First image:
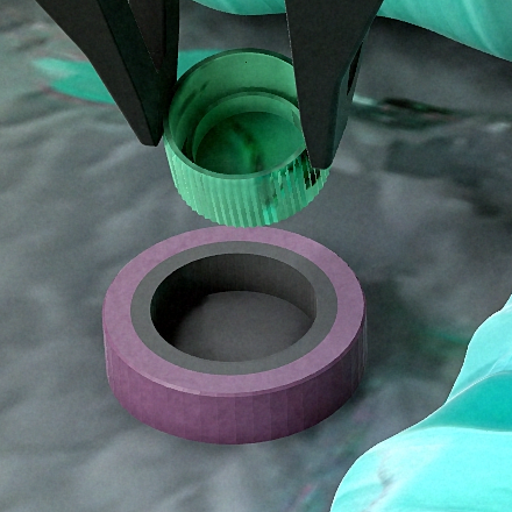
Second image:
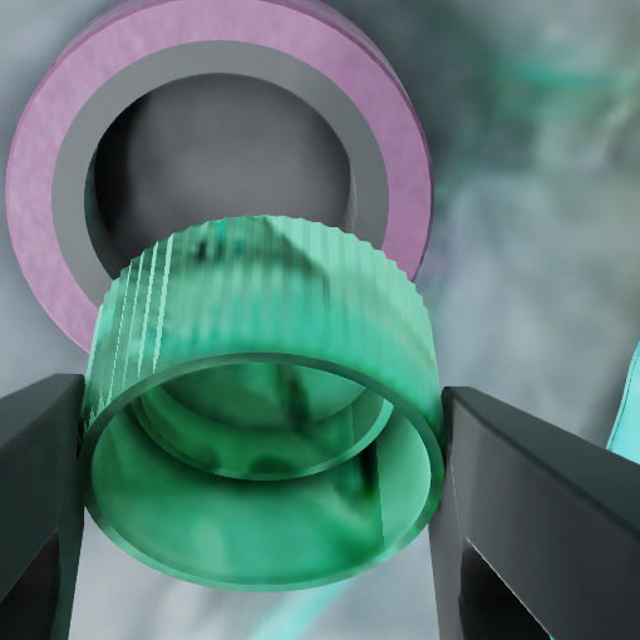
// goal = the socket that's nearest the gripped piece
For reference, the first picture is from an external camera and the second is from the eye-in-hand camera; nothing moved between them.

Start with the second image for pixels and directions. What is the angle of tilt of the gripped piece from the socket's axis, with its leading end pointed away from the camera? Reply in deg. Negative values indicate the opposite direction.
-19
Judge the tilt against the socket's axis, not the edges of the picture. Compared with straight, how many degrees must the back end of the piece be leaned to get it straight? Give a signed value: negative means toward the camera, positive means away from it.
-19°
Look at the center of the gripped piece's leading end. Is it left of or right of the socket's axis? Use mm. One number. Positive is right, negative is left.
5
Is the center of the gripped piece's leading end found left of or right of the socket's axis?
Right
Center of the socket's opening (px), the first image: x=233, y=306
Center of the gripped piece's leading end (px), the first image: x=252, y=162
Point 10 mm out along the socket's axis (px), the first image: x=232, y=268
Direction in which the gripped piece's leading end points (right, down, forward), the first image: [0.14, 0.52, 0.84]
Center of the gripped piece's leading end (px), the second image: x=263, y=338
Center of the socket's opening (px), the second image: x=220, y=205
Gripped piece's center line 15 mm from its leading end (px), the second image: x=261, y=463
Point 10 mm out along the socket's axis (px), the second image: x=218, y=234
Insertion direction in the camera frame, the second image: [-0.03, -0.29, 0.96]
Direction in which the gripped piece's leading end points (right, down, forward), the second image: [0.00, -0.58, 0.82]
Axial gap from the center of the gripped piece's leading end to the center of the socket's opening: 38 mm
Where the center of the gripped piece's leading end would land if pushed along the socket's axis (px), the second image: x=261, y=205
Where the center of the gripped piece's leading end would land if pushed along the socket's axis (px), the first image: x=258, y=309
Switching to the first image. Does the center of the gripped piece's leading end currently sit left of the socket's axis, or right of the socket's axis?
Right
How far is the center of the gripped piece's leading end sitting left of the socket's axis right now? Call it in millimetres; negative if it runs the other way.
-5
